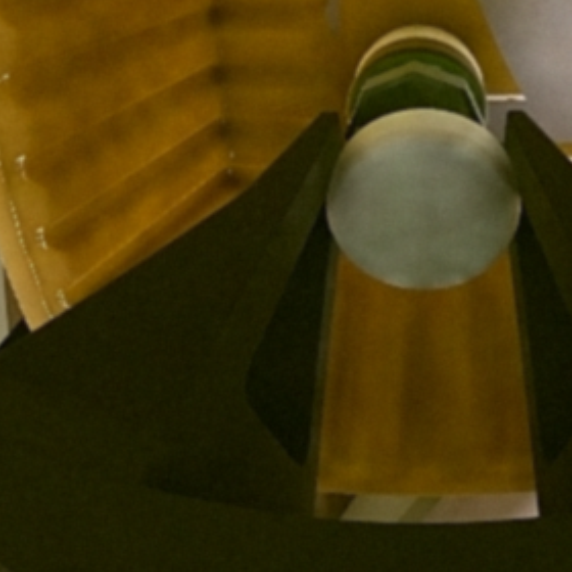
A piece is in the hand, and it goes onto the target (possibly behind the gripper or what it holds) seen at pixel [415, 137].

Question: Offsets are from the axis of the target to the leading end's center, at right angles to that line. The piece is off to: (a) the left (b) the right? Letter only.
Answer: b
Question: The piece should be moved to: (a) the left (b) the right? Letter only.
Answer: a
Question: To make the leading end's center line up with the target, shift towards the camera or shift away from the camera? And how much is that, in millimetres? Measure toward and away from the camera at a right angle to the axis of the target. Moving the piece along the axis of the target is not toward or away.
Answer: towards, 5.4 mm
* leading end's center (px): [423, 191]
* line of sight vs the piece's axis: 30°
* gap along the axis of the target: 11.4 mm
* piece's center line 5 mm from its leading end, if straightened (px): [423, 206]
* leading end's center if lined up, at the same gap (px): [414, 164]
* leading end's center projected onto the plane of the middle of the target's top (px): [424, 162]
